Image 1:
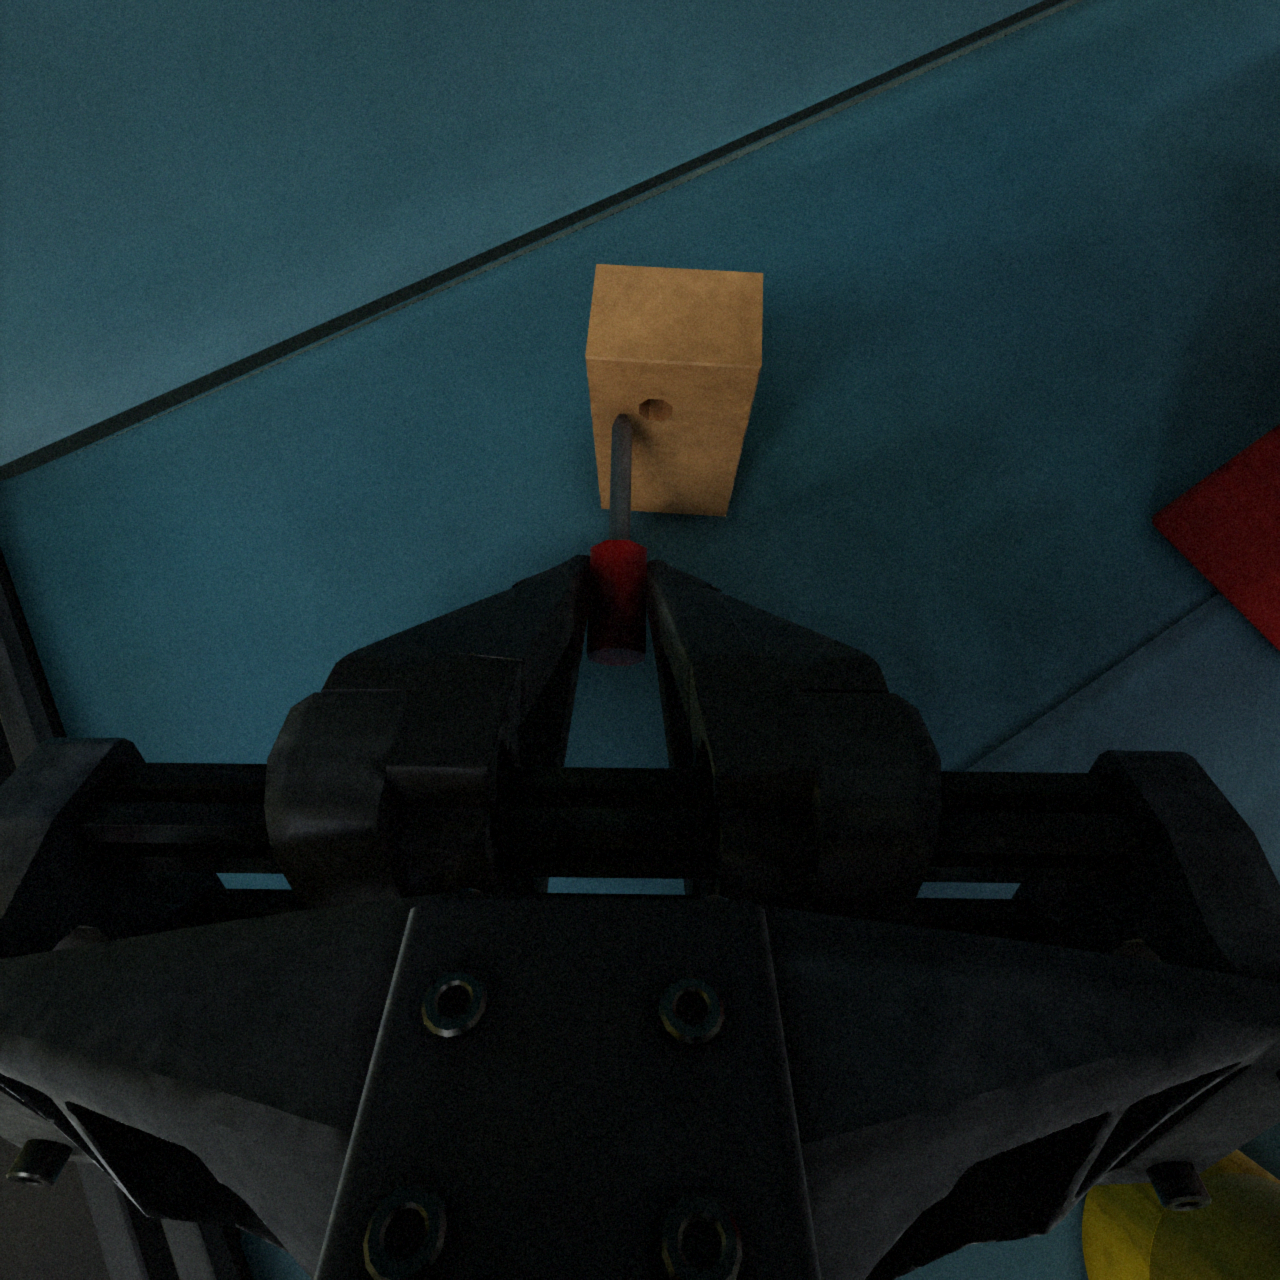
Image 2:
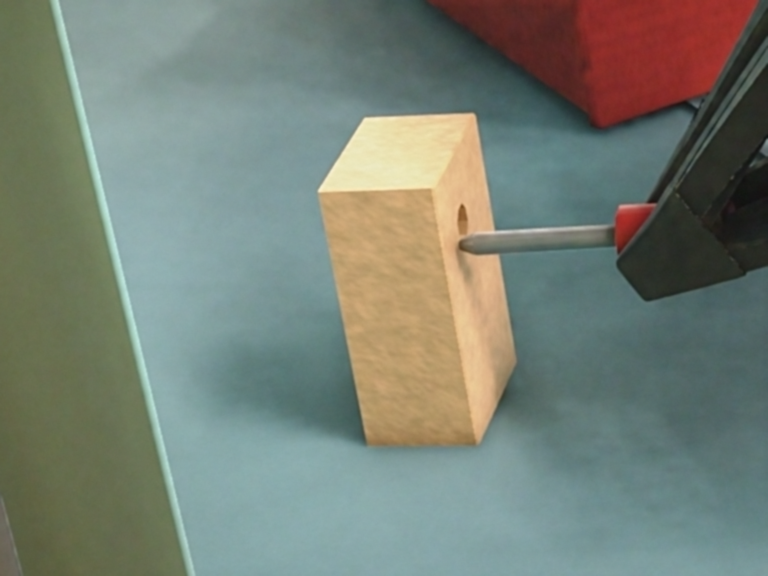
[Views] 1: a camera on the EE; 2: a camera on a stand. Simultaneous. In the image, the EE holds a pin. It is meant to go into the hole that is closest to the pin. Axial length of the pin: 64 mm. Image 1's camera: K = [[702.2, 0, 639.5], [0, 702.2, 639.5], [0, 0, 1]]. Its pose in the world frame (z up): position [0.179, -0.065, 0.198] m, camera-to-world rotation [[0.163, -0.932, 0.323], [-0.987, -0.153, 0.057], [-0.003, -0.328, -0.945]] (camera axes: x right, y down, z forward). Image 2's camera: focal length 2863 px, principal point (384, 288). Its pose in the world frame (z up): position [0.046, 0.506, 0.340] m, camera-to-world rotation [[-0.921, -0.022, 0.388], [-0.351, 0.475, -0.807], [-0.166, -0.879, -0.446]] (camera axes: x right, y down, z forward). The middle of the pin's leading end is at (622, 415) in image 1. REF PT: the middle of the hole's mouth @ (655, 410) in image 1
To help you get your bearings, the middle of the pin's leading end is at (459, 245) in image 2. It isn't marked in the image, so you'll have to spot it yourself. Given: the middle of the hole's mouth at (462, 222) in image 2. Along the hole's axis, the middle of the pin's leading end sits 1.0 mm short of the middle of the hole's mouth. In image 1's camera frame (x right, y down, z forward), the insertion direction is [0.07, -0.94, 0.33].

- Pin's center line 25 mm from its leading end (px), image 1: (620, 503)
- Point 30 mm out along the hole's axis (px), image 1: (647, 516)
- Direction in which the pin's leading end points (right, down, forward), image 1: [0.01, -0.94, 0.33]
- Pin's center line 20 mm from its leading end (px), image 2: (543, 240)
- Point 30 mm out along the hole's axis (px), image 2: (586, 218)
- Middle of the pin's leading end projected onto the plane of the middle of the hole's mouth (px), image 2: (455, 245)
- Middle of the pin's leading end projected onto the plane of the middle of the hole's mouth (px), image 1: (622, 412)
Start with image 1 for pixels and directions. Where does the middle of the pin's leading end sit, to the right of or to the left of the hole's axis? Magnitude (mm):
Left, 8.2 mm
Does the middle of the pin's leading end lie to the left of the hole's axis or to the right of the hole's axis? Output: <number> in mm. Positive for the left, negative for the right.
8.2
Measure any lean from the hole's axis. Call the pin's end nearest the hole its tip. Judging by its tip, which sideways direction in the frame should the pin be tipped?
Right
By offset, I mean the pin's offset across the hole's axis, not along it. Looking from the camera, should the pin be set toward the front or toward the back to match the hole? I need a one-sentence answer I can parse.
It should be set toward the front.
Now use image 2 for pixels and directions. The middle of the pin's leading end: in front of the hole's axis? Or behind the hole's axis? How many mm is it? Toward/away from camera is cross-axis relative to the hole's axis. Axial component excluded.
In front, 6.6 mm
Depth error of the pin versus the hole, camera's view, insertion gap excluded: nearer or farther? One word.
nearer
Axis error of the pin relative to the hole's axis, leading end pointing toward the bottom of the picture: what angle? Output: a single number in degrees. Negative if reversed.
1
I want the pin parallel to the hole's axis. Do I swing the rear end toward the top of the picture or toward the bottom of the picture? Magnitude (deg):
Down, 1°
